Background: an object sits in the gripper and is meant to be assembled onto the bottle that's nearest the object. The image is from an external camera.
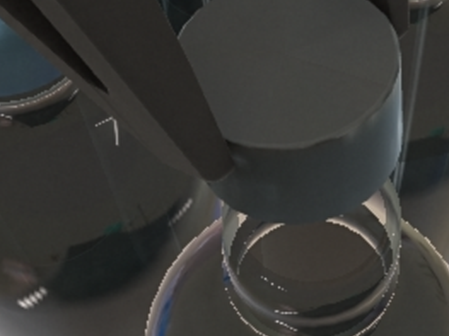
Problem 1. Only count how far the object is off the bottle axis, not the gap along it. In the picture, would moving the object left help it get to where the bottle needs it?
No
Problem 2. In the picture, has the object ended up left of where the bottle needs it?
Yes
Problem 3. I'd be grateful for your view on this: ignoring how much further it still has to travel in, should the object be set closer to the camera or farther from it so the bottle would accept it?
closer
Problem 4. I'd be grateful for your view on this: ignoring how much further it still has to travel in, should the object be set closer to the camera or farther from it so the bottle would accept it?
closer
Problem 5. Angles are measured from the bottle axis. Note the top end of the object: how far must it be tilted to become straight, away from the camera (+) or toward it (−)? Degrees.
-4°
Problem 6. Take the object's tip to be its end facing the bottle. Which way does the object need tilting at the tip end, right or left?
Left
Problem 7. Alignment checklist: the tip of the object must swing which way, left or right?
left
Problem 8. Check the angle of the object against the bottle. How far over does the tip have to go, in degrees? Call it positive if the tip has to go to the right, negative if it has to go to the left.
-6°
